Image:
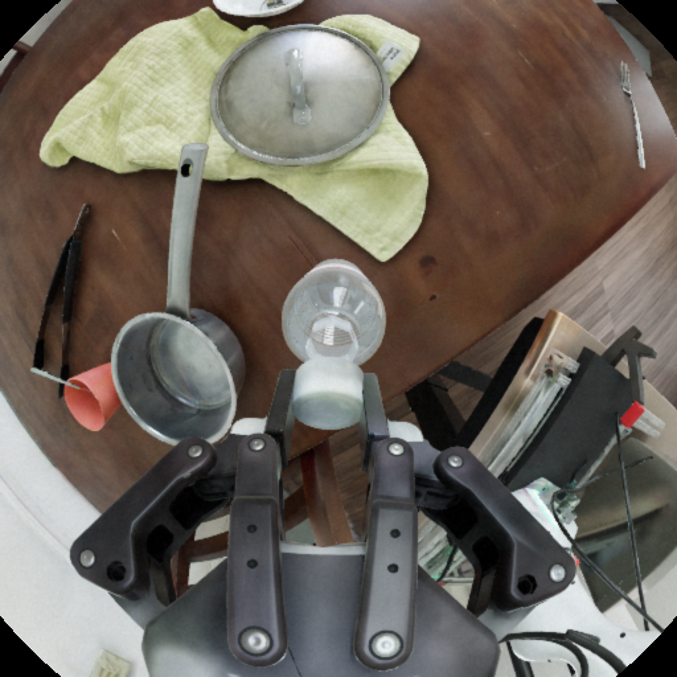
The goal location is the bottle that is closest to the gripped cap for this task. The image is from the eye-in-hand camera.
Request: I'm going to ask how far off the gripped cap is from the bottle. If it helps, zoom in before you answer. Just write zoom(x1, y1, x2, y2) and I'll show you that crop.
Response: zoom(260, 310, 400, 450)
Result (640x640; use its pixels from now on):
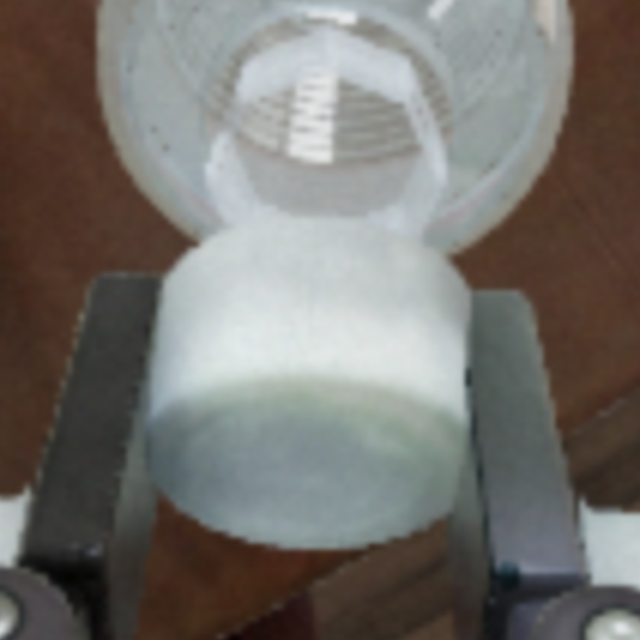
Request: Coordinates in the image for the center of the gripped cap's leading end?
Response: (316, 322)
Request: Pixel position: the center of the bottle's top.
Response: (324, 176)
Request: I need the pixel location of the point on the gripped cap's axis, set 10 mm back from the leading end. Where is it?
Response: (313, 409)
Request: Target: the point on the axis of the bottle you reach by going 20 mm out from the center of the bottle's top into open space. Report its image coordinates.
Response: (318, 253)
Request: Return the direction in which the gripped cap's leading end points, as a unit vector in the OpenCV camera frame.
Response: [0.01, -0.68, 0.73]
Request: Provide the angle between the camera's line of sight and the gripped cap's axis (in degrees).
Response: 51
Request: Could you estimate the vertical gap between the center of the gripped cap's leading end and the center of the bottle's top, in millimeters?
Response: 14.2
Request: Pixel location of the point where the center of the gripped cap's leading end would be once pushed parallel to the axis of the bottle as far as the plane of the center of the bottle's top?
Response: (320, 262)
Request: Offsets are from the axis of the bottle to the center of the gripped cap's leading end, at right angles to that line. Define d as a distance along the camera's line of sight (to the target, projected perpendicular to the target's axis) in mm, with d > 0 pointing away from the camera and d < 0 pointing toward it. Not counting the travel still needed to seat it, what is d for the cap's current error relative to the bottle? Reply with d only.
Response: 9.4
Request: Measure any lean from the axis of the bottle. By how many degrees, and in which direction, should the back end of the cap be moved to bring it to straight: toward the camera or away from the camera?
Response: 25°, toward the camera
